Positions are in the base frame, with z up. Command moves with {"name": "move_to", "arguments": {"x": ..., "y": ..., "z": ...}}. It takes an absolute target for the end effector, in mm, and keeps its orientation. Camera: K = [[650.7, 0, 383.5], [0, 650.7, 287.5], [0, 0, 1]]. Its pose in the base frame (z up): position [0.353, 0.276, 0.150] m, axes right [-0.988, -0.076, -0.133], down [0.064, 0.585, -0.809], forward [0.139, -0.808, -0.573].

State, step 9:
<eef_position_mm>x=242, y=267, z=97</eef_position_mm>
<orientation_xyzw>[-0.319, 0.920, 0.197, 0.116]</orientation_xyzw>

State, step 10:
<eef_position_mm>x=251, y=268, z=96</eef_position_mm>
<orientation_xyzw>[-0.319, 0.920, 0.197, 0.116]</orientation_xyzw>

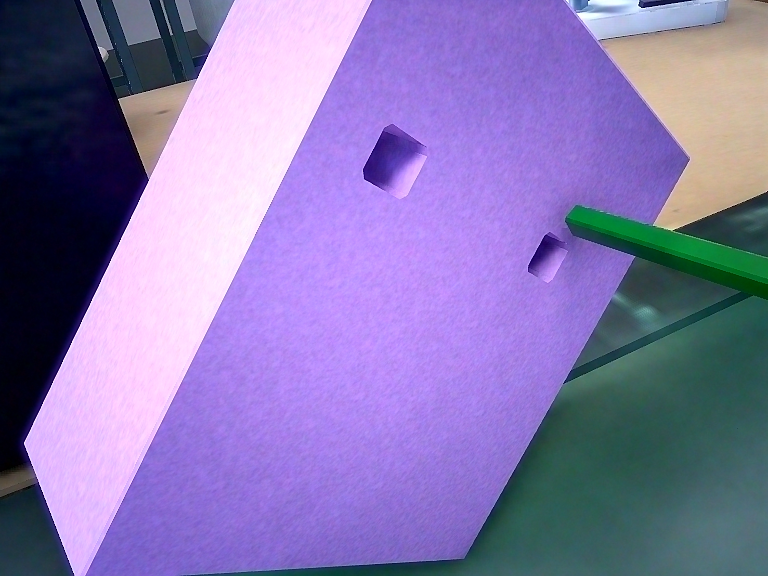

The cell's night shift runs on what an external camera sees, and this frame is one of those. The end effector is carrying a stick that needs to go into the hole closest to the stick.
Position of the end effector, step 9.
x=242, y=267, z=97

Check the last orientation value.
[-0.319, 0.920, 0.197, 0.116]

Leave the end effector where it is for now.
{"name": "move_to", "arguments": {"x": 251, "y": 268, "z": 96}}

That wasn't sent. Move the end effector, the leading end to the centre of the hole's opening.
{"name": "move_to", "arguments": {"x": 256, "y": 269, "z": 88}}
